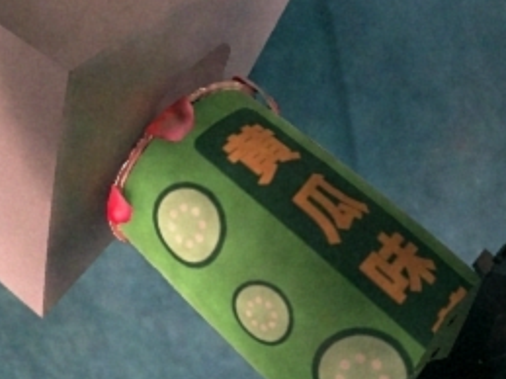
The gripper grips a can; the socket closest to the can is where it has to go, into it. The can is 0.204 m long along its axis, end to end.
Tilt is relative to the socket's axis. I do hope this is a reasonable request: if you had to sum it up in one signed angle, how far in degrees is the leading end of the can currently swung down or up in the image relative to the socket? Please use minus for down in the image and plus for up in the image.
+4°

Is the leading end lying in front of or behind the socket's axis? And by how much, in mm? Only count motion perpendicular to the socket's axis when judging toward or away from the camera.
Can't tell exactly from this view: probably between 13.0 mm in front and 1.0 mm behind. I'd look again from closer, or from another side.

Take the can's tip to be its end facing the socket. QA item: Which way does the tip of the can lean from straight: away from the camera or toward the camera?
The tip leans 20° away from the camera.

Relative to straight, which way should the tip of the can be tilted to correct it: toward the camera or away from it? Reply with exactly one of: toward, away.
toward
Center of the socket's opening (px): (172, 128)
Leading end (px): (189, 164)
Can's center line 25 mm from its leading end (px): (241, 209)
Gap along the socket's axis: 12.9 mm
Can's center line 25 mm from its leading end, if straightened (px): (248, 207)
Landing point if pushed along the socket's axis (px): (159, 142)
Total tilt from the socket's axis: 21°
